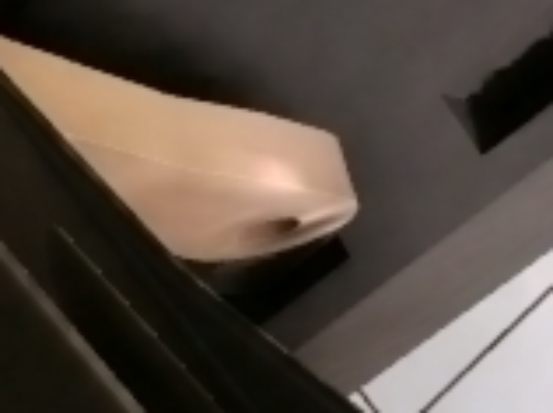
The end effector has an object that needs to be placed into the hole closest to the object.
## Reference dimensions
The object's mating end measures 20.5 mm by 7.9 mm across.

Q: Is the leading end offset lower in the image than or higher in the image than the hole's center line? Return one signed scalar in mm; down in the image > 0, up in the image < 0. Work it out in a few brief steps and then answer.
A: Leading end at (300,208), hole at (265,275)
Gap along the axis ≈ 8.2 mm
Pushed straight in, it lands at (334,212)
Its miss has a component of 68.5 px up in the image
Scale that way ≈ 8.44 px/mm
Offset = 68.5 / 8.44 = 8.1 mm
Answer: -8.1
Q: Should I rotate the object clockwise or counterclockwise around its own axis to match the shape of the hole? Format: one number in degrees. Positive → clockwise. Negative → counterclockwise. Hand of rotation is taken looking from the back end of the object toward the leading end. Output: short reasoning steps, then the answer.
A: Across its leading end, its midline runs from (291,176) to (310,241)
Matched to the hole, that would run from (284,180) to (317,237)
So it's rolled about 15° clockwise
Answer: -15
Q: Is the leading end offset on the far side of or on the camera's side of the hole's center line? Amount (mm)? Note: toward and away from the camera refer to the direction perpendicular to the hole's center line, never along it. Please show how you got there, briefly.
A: Leading end at (300,208), hole at (265,275)
Gap along the axis ≈ 8.2 mm
Pushed straight in, it lands at (334,212)
Its miss has a component of 66.1 px towards the camera
Scale that way ≈ 7.39 px/mm
Offset = 66.1 / 7.39 = 8.9 mm
Answer: Camera's side, 8.9 mm
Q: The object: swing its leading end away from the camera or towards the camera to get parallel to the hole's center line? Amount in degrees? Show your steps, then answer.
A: Leading end at (300,208)
30 mm back along its center line: (165,169)
If it were straight, that would be at (160,193)
The difference has a component of 3.7 px towards the camera
At about 8.17 px/mm, that's 3.7 / 8.17 = 0.5 mm
Its back end leans asin(0.5 / 30) = 1° that way, so its leading end points away from the camera
Answer: Towards, 1 degree
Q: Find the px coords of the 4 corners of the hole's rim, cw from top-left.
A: (185,293), (311,193), (350,257), (220,356)
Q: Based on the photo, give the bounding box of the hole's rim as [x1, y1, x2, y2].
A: [185, 193, 350, 356]
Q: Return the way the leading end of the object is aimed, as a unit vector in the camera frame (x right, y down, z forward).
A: [0.60, 0.28, 0.75]
